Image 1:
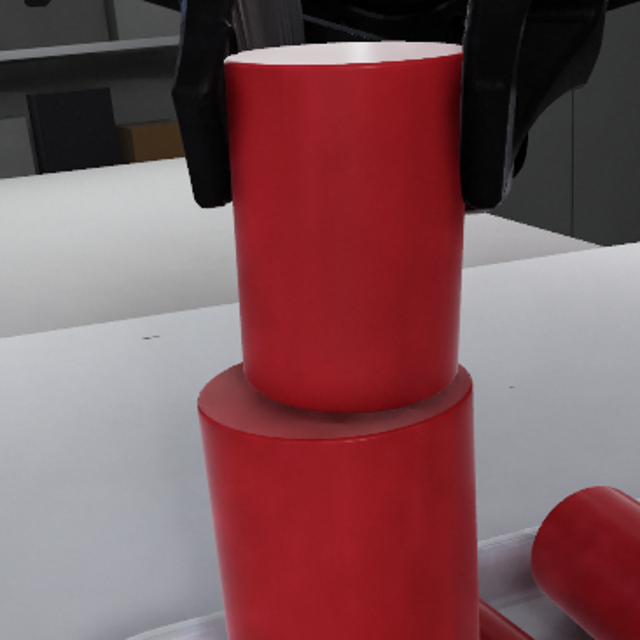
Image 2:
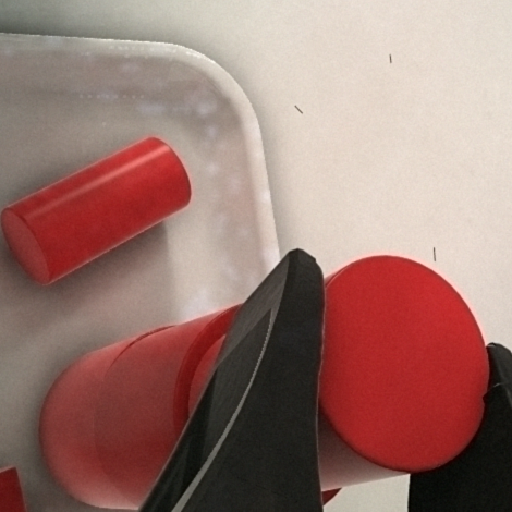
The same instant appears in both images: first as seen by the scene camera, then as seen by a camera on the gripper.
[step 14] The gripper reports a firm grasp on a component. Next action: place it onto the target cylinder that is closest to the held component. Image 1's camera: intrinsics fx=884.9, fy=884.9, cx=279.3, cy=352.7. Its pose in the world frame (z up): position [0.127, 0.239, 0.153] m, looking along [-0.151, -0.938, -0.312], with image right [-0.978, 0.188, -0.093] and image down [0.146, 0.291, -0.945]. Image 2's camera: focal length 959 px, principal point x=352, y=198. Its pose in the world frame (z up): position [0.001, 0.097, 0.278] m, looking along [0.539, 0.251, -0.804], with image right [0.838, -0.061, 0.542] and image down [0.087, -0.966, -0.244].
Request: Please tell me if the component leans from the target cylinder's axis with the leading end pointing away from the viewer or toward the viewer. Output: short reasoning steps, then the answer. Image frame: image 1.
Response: If it were straight, the component would be seen about 71° from end-on
It's seen about 66° from end-on
Its rear end leans 71 - 66 = 5° toward the viewer, so its leading end points away from the viewer
=> away
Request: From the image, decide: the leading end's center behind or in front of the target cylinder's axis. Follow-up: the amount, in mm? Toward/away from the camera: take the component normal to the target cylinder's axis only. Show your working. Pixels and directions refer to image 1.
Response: Image 1: leading end at x=349, y=365, target cylinder at x=333, y=383
Image 2: leading end at x=270, y=409, target cylinder at x=277, y=407
Let g be the gap along the axis, d the offset away from image 1's camera, and s the offset to the right in image 1
s ≈ 2.9 mm
In image 1 it looks 2.8 mm out along the axis: 0.94 g + 0.35 d = 2.8
In image 2 it looks 0.2 mm across the axis (down is positive): 0.95 d - 0.32 s = 0.2
Solving: g = 2.5 mm, d = 1.2 mm
=> 1.2 mm behind
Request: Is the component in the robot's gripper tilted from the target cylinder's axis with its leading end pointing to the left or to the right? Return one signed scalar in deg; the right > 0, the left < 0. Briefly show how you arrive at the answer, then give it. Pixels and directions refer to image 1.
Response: Leading end at x=349, y=365
30 mm back along its center line: x=347, y=184
If it were straight, that would be at x=336, y=181
The difference has a component of 10.9 px to the right
At about 6.59 px/mm, that's 10.9 / 6.59 = 1.7 mm
Its rear end leans asin(1.7 / 30) = 3° that way, so its leading end points to the left
=> -3
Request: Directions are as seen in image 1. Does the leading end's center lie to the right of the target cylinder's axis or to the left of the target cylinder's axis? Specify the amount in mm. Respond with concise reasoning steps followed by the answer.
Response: Leading end at x=349, y=365, target cylinder at x=333, y=383
Gap along the axis ≈ 2.5 mm
Pushed straight on, it lands at x=350, y=379
Its miss has a component of 17.8 px to the right
Scale that way ≈ 6.08 px/mm
Offset = 17.8 / 6.08 = 2.9 mm
=> 2.9 mm right
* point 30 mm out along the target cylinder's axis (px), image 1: x=318, y=201
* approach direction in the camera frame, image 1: [0.09, 0.95, 0.31]
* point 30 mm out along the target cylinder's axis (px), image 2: x=357, y=395
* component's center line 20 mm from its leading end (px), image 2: x=317, y=391
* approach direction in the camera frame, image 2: [-0.54, 0.24, 0.80]
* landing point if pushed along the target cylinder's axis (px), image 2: x=264, y=410
